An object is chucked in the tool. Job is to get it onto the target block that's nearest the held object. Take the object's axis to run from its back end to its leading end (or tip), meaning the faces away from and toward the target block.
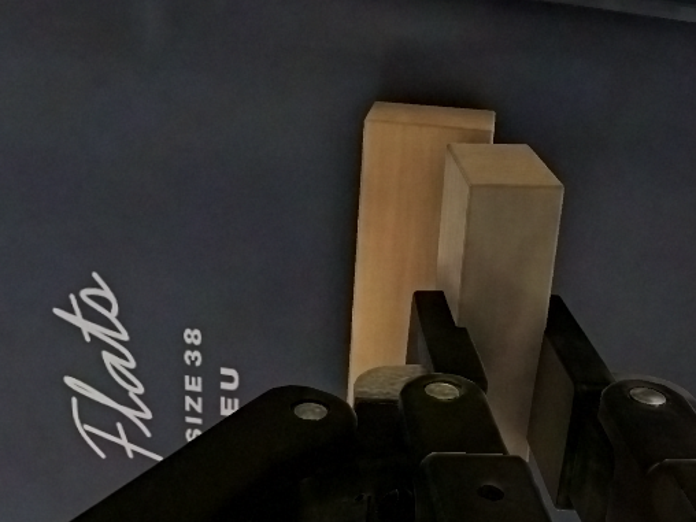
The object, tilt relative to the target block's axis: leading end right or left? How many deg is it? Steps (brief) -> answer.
Leading end at (469, 332)
20 mm back along its center line: (487, 384)
If it were straight, that would be at (464, 387)
The difference has a component of 23.0 px right
At about 5.88 px/mm, that's 23.0 / 5.88 = 3.9 mm
Its back end leans asin(3.9 / 20) = 11° that way, so its leading end points left
Answer: 11 degrees left

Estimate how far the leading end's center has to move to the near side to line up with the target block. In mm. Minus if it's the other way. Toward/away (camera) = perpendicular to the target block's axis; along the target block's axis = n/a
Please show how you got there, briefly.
Leading end at (469, 332), target block at (412, 297)
Gap along the axis ≈ 15.6 mm
Pushed straight on, it lands at (472, 297)
Its miss has a component of 9.1 px to the near side
Scale that way ≈ 4.26 px/mm
Offset = 9.1 / 4.26 = 2.1 mm
Answer: -2.1

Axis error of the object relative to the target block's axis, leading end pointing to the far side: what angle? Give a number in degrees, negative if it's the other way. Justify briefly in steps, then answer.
Leading end at (469, 332)
20 mm back along its center line: (487, 384)
If it were straight, that would be at (464, 387)
The difference has a component of 5.7 px to the near side
At about 4.93 px/mm, that's 5.7 / 4.93 = 1.2 mm
Its back end leans asin(1.2 / 20) = 3° that way, so its leading end points to the far side
Answer: 3

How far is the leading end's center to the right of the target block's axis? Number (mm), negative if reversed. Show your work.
Leading end at (469, 332), target block at (412, 297)
Gap along the axis ≈ 15.6 mm
Pushed straight on, it lands at (472, 297)
Its miss has a component of 59.3 px right
Scale that way ≈ 4.83 px/mm
Offset = 59.3 / 4.83 = 12.3 mm
Answer: 12.3

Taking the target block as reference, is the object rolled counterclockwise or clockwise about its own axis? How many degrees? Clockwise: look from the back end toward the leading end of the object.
1 degree counterclockwise
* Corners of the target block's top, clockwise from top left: (361, 117), (496, 128), (456, 452), (342, 435)
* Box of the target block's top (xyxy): [342, 117, 496, 452]
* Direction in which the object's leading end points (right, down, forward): [0.02, -0.38, 0.92]
